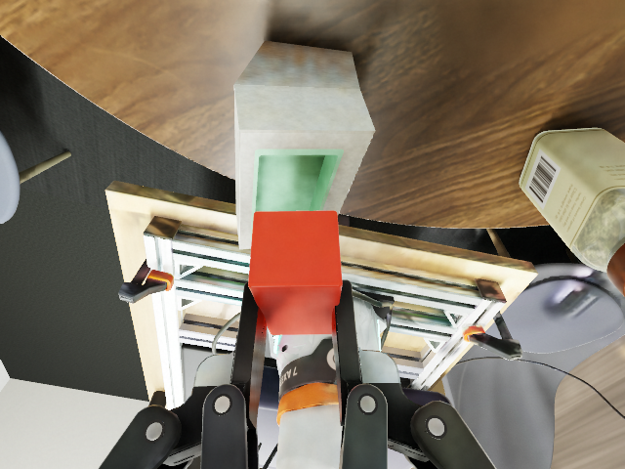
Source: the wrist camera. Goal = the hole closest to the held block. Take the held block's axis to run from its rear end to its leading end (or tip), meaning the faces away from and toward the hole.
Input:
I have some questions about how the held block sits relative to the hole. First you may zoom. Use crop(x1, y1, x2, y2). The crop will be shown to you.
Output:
crop(150, 80, 440, 370)
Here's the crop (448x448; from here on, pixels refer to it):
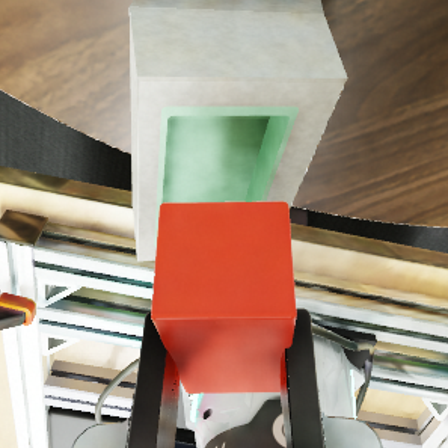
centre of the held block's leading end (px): (229, 261)
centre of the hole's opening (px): (215, 187)
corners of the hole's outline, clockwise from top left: (167, 116), (291, 114), (248, 236), (159, 242)
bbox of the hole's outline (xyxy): [159, 114, 291, 242]
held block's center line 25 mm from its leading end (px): (229, 350)
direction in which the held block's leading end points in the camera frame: [-0.01, -0.86, 0.51]
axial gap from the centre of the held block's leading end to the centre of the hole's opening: 25 mm
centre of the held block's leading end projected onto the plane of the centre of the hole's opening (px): (216, 187)

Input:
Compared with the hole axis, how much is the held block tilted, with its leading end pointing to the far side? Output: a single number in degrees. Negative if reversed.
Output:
2

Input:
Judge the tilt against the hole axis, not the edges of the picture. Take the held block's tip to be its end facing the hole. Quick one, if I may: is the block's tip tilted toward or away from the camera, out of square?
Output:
Away

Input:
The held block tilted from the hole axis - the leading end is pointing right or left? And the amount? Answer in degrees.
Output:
right, 10°

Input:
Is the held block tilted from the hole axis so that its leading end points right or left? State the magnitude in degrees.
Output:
right, 10°

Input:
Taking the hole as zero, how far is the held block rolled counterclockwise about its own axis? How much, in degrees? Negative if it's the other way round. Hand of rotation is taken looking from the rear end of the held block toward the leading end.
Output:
11

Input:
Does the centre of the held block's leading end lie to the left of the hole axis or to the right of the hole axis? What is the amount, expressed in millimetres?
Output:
0 mm

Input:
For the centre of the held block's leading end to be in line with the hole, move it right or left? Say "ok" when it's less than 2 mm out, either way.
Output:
ok
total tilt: 10°
